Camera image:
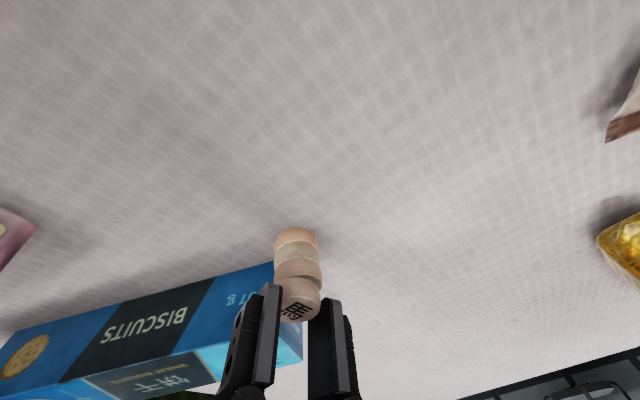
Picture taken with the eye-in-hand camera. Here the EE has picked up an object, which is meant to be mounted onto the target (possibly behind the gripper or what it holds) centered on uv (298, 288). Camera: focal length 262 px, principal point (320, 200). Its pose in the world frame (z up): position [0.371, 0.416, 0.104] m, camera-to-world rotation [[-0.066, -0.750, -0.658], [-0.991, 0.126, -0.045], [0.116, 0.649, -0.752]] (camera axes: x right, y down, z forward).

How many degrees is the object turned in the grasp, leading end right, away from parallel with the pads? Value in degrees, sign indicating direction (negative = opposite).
0
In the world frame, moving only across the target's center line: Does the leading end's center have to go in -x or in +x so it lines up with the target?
-x
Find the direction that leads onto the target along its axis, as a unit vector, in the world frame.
[0.00, 0.00, -1.00]
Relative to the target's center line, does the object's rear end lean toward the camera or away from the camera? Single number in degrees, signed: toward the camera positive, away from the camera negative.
2
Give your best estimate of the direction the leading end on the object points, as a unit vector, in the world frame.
[-0.04, -0.06, -1.00]
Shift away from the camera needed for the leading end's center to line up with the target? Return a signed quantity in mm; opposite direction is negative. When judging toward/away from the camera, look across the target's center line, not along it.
1.6
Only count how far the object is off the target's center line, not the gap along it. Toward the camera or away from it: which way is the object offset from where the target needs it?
Toward
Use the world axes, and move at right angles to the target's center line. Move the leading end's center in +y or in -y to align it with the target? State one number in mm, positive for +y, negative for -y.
-2.0
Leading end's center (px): (294, 291)
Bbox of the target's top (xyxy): [274, 274, 322, 300]
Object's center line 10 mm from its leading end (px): (294, 310)
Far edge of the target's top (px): (299, 300)
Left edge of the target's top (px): (274, 290)
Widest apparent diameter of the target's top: 48 px
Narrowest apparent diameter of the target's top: 26 px
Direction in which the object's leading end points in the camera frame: [-0.06, -0.63, 0.78]
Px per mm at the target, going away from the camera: 1.1
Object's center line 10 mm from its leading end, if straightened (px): (295, 310)
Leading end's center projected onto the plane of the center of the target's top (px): (294, 287)
